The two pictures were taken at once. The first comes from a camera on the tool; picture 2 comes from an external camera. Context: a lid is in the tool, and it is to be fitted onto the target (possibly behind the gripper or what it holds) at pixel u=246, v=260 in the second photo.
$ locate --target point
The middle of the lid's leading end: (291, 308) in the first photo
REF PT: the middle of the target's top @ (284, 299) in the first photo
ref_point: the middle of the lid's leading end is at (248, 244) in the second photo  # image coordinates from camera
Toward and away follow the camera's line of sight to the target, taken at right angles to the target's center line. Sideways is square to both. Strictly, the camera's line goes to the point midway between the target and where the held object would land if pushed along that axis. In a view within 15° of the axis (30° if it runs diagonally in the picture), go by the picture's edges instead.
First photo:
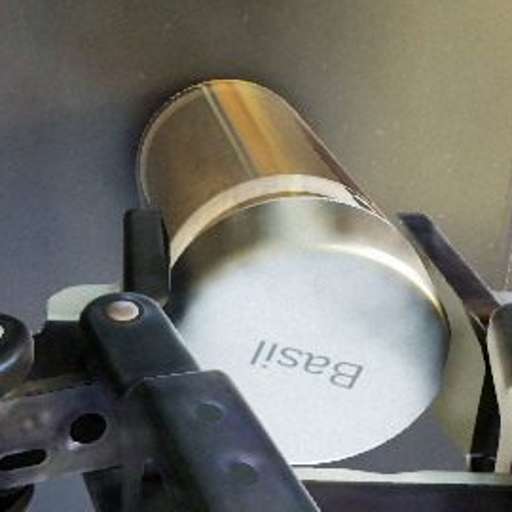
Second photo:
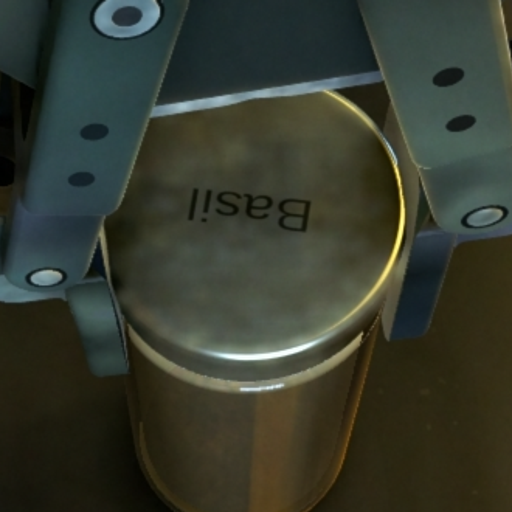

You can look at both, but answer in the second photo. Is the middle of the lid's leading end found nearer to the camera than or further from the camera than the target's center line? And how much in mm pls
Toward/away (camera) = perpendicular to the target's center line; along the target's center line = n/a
further, 0.4 mm

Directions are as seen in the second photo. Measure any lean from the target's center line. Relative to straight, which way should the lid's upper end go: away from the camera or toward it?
Its upper end should go away from the camera.

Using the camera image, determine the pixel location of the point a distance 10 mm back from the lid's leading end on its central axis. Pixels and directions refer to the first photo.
(302, 348)

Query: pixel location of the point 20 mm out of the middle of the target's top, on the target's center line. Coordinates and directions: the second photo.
(249, 189)

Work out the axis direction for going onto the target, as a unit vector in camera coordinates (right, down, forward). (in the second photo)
[0.17, 0.37, 0.91]

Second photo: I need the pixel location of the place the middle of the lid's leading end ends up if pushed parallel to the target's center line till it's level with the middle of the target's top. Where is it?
(247, 258)

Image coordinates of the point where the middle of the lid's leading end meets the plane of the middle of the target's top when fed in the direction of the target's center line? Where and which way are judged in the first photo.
(286, 297)

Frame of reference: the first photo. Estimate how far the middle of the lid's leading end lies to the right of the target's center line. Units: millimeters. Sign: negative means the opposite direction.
0.3

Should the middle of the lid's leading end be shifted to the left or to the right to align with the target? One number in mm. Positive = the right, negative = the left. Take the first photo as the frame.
-0.3
